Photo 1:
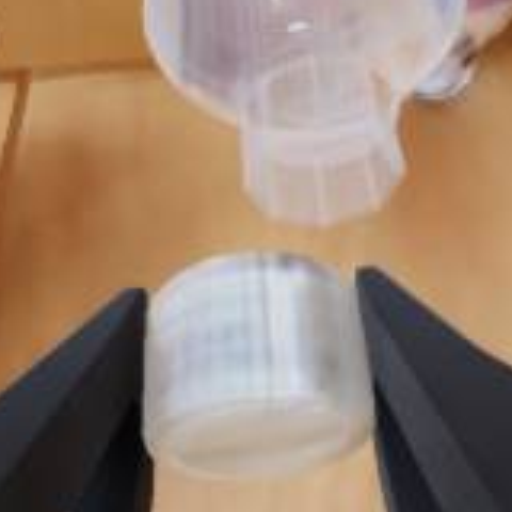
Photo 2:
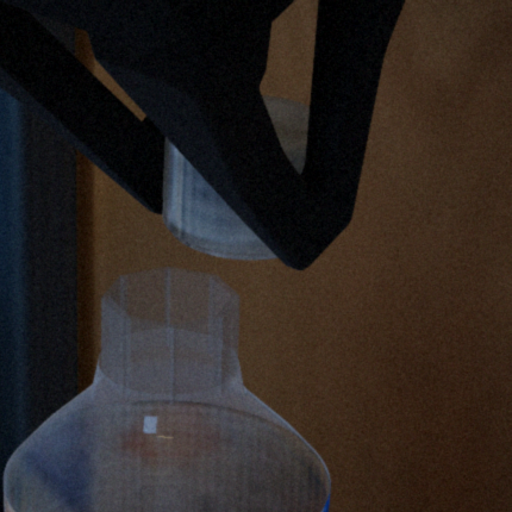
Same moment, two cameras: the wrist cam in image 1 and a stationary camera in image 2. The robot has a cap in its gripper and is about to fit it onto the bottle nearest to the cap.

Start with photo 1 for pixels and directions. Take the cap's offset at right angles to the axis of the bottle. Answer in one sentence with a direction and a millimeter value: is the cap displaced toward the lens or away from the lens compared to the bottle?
It is displaced 6 mm away from the lens.
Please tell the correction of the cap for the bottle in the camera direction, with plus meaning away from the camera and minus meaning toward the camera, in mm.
-6 mm
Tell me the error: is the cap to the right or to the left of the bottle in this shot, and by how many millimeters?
To the left, 12 millimeters
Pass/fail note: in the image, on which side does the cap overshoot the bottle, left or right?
Left
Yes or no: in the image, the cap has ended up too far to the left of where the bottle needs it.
Yes
